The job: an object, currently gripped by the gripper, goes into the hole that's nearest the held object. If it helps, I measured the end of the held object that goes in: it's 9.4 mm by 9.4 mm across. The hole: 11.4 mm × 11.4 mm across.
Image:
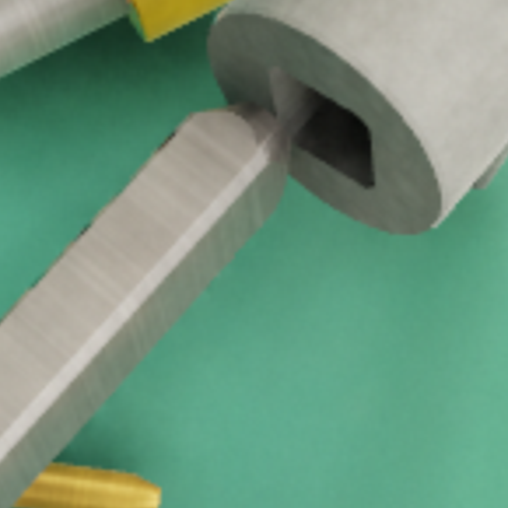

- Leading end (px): (266, 126)
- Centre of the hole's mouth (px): (322, 128)
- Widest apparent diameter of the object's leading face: 84 px
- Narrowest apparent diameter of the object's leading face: 33 px
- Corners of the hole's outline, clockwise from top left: (266, 60), (369, 122), (375, 194), (279, 134)
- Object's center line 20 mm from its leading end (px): (128, 277)
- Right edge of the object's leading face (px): (296, 154)
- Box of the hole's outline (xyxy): [266, 60, 375, 194]
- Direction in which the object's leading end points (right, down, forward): [0.62, -0.74, 0.24]
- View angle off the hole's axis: 66 degrees
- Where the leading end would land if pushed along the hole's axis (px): (269, 122)
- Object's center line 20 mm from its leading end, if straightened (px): (129, 278)
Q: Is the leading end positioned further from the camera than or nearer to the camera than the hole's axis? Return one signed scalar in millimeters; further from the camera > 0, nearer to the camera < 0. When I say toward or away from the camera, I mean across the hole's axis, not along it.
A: +7
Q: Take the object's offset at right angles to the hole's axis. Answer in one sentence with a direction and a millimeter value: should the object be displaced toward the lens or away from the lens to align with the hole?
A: It should be displaced 7 mm toward the lens.
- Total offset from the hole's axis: 8 mm
